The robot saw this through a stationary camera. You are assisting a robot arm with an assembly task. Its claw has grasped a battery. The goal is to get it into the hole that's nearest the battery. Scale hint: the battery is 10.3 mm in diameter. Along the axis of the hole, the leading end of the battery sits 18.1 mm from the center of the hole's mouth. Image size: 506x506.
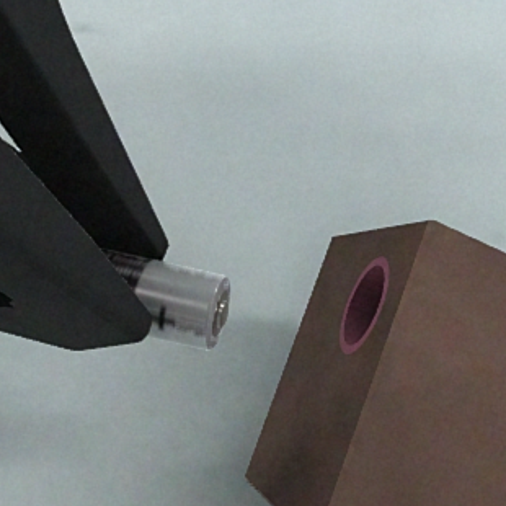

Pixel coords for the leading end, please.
[225, 315]
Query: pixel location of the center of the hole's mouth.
[363, 305]
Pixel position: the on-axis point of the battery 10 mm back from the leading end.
[151, 298]
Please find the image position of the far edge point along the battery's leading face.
[233, 314]
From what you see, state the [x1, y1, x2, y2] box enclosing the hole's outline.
[343, 265, 384, 345]
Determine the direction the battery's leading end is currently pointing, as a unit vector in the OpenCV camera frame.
[0.97, 0.22, 0.04]
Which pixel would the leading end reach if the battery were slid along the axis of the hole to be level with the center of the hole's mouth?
[346, 358]
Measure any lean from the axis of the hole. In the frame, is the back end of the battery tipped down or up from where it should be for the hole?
down
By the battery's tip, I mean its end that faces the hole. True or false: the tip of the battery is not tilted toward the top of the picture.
False
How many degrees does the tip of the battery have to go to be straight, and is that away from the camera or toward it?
22°, away from the camera
